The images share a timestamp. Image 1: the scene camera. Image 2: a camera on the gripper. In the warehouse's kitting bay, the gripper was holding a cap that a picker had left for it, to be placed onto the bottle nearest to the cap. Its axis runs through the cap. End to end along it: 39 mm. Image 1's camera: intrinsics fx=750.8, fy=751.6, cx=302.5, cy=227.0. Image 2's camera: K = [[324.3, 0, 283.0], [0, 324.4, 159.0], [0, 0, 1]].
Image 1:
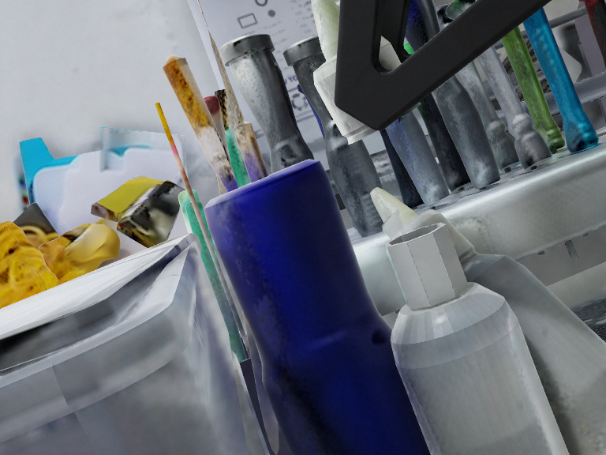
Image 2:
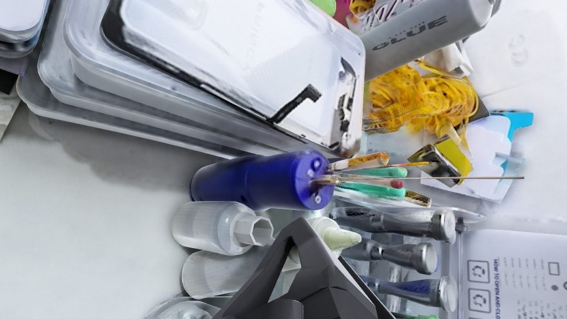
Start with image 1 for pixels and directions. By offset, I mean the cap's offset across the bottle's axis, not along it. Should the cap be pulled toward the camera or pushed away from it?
pulled
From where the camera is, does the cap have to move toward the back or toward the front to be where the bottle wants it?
front
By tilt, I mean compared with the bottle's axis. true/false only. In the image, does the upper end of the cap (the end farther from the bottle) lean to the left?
true
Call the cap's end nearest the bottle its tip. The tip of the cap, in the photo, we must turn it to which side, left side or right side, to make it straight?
left
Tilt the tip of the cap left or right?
Left
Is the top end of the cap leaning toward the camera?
Yes
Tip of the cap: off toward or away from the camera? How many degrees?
Away, 4°
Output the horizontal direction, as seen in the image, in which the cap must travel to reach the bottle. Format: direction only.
left
